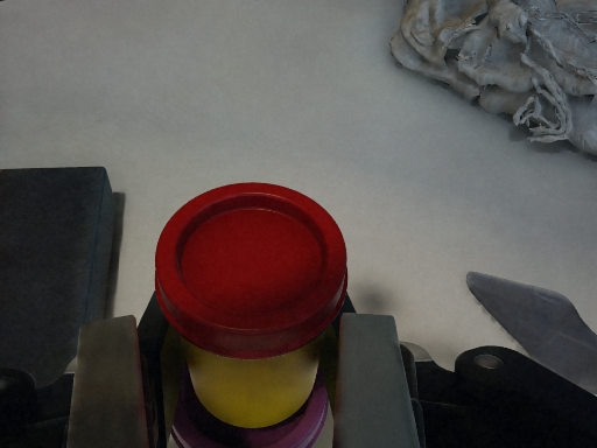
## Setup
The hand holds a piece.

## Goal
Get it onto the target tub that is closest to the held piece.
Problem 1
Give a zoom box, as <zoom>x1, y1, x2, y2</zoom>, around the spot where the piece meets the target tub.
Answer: <zoom>130, 158, 420, 448</zoom>
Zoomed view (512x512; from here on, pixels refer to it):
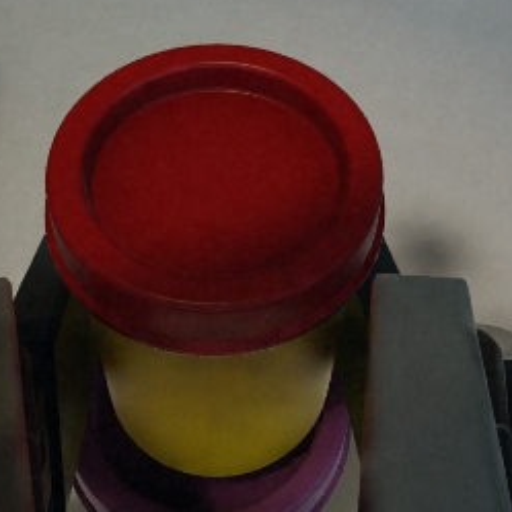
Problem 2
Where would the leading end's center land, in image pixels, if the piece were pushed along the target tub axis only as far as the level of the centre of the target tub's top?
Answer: [220, 376]
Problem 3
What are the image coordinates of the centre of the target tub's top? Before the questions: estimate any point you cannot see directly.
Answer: [207, 395]
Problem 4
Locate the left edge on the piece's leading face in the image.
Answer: [109, 378]
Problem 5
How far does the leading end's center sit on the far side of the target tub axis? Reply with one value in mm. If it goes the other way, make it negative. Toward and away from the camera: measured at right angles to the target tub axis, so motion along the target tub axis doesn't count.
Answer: 3.2
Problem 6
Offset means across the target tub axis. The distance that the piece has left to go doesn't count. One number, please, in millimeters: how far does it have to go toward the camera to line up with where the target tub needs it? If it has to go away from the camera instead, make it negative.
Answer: +3.2 mm
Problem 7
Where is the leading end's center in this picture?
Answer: [219, 372]
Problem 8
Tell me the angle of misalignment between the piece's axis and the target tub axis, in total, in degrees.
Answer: 1 degree
